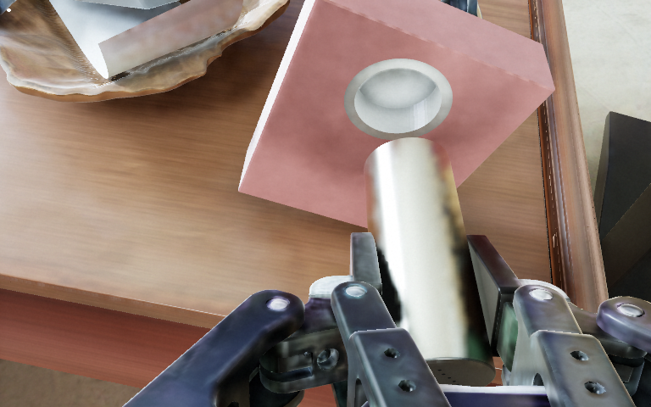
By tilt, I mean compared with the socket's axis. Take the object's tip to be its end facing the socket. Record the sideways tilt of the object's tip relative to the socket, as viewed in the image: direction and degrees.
Left, 5°

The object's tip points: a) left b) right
a

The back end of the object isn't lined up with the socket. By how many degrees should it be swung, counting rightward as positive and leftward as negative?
-5°

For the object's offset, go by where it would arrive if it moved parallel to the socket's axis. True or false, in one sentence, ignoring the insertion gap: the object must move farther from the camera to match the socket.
False, it must not move farther from the camera.

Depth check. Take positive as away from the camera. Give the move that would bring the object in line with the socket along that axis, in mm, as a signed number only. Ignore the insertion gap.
-10

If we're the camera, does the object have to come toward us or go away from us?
toward us

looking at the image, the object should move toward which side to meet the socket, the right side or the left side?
the left side

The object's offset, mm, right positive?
3 mm

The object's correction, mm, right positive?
-3 mm
